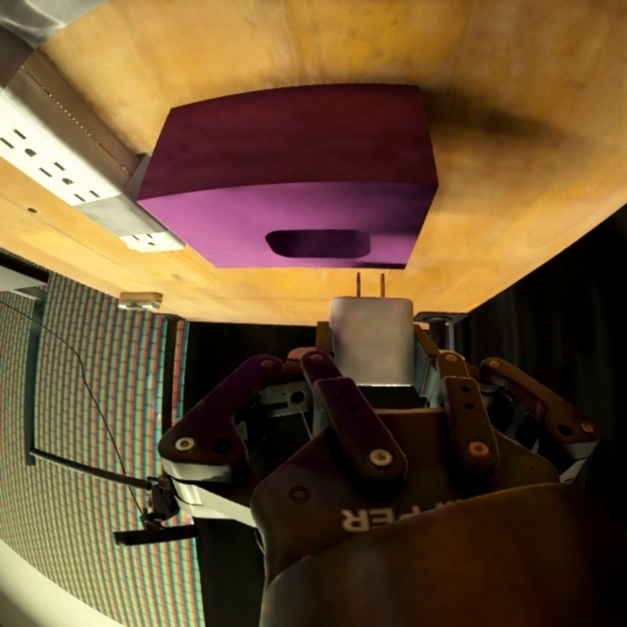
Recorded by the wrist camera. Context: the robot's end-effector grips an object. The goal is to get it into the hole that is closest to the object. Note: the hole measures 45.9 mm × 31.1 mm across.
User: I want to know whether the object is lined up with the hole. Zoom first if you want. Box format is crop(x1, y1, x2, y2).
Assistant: crop(200, 140, 500, 440)
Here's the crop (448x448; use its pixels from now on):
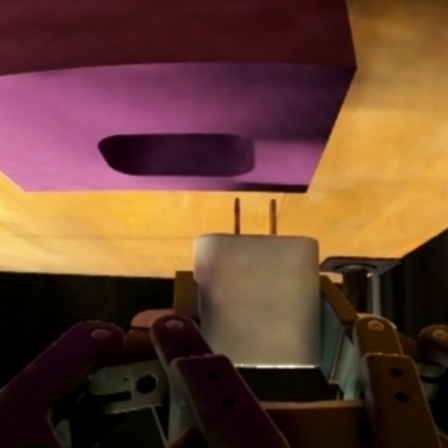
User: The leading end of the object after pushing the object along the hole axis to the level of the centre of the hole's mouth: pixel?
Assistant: (254, 193)
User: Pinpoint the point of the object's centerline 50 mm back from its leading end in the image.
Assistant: (254, 343)
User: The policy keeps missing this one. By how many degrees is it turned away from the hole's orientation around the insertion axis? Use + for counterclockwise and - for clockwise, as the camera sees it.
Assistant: -5°
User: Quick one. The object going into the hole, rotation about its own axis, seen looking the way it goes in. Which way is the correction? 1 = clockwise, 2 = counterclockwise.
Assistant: 2
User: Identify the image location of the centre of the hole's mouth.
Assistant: (178, 157)
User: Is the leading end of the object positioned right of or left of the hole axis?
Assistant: Right
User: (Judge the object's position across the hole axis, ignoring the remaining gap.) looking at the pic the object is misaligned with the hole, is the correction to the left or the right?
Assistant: to the left
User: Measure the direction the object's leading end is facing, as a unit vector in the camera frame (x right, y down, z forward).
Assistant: [0.04, -0.98, 0.20]
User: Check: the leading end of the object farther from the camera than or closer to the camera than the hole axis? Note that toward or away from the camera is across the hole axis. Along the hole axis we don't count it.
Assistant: Farther
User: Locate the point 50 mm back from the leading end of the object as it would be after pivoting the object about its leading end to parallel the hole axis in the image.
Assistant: (251, 343)
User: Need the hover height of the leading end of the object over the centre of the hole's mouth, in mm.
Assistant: 2.4 mm
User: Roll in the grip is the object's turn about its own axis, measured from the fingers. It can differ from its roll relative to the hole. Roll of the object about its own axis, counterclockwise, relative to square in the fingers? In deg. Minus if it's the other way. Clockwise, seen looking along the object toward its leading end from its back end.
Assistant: 3
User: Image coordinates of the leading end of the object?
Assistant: (254, 199)
